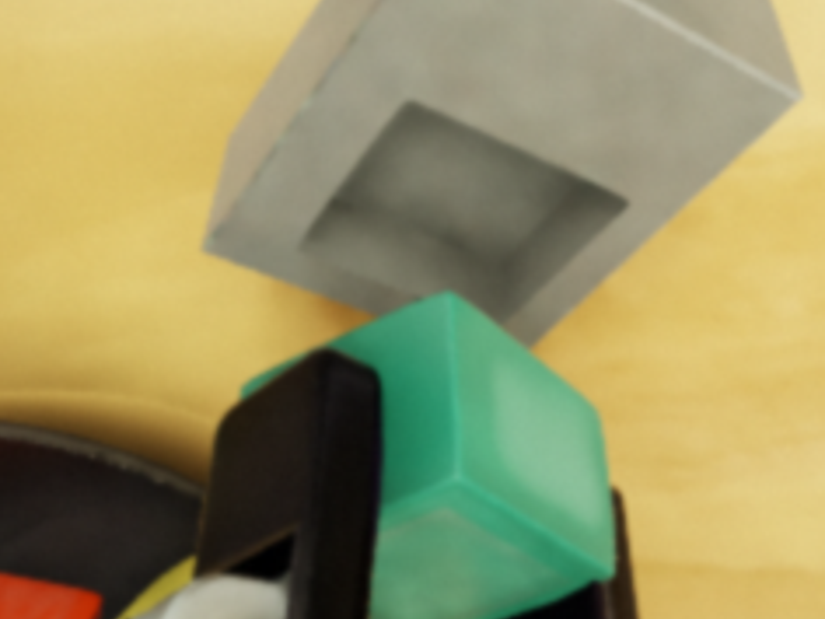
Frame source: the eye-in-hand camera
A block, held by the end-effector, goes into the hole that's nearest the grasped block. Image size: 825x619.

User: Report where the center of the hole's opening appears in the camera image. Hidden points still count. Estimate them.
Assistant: (459, 224)

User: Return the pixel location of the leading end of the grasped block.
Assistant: (425, 394)

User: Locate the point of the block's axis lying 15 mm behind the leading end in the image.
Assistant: (424, 504)

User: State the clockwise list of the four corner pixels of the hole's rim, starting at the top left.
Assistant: (408, 95), (632, 201), (500, 329), (289, 248)

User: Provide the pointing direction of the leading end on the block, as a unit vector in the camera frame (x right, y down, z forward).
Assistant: [-0.07, -0.71, 0.70]

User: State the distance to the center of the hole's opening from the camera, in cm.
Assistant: 16.7 cm

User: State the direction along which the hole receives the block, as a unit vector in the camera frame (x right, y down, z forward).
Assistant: [-0.05, -0.68, 0.73]

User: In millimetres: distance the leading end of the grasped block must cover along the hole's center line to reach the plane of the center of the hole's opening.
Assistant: 32.2 mm

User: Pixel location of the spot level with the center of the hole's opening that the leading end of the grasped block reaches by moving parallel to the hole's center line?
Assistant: (432, 215)

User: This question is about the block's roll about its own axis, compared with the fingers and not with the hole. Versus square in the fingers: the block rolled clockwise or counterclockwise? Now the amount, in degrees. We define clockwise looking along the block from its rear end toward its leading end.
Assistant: 10 degrees clockwise

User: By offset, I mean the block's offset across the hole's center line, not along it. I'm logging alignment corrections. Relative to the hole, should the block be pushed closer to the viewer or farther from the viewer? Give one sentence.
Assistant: It should be pushed farther from the viewer.

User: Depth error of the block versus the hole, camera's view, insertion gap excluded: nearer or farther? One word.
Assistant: nearer

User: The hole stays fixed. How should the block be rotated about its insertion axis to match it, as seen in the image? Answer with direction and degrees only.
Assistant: counterclockwise 23 degrees

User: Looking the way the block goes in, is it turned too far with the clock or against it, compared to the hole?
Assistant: With it

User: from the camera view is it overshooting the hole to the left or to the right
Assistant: to the left

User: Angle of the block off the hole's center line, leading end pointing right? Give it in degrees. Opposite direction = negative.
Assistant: -1
